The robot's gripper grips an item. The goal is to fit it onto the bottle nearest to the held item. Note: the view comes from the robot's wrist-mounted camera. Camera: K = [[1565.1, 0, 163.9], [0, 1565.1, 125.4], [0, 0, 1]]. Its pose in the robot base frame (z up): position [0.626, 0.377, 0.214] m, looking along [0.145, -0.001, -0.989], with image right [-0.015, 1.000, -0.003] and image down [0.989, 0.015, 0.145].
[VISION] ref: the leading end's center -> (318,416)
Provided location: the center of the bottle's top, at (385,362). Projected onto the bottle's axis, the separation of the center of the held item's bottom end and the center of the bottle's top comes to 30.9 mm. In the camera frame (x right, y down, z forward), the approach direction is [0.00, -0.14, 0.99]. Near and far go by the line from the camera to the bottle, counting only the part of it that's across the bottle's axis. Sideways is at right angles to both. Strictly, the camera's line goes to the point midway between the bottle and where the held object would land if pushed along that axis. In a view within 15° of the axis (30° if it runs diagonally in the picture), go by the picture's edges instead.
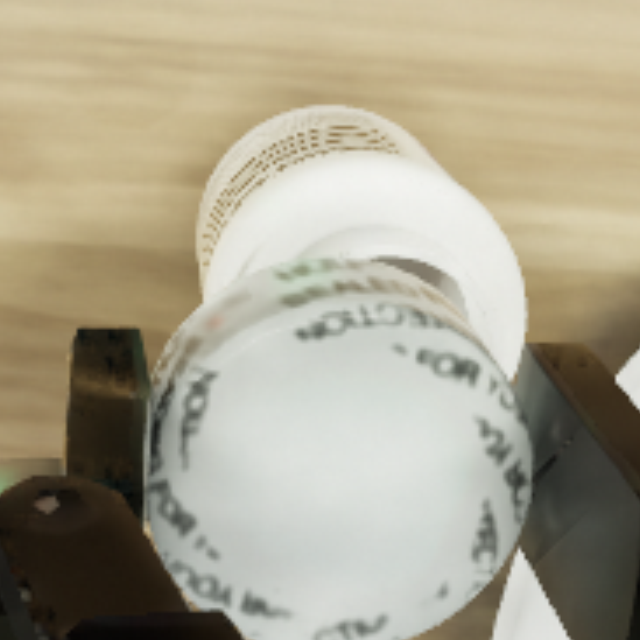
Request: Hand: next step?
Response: Swing the item's back end 8° towards the camera, pivoting on its leading end. Shift the item 9.7 mm right and 7.2 mm away from the camera. Then slide it straight on.
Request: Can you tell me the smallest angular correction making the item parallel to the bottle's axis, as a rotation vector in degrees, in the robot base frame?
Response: [4, -7, 0]
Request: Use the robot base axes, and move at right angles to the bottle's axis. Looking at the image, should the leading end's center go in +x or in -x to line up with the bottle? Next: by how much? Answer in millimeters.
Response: 3.1 mm +x
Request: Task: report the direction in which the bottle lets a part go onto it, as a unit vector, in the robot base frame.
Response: [0.00, 0.00, -1.00]
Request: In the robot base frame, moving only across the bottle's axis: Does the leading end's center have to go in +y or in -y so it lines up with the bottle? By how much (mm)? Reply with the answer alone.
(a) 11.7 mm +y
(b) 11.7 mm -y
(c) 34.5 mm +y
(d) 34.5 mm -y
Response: a
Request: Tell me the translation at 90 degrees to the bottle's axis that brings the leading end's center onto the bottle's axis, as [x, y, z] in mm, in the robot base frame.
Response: [3.1, 11.7, 0.0]
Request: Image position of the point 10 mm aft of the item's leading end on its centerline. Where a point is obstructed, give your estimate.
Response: (334,459)
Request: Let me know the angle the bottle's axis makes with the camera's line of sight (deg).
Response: 19
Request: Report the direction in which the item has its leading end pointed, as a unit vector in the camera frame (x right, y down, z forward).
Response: [-0.07, -0.27, 0.96]
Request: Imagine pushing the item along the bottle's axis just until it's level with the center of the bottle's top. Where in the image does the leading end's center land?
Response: (296,338)
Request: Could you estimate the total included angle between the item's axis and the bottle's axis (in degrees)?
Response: 8
